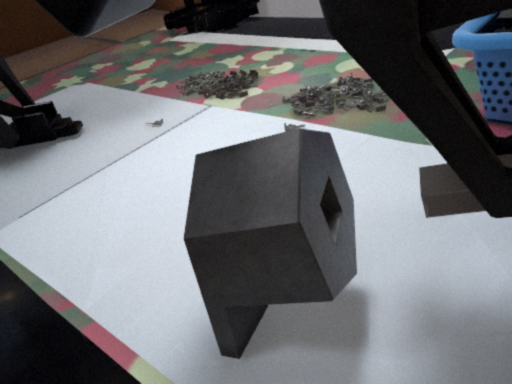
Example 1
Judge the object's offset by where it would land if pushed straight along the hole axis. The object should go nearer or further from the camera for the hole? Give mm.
Nearer, 4.5 mm.

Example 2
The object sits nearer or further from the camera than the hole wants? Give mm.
Further, 4.5 mm.

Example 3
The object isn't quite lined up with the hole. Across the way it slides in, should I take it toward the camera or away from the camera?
toward
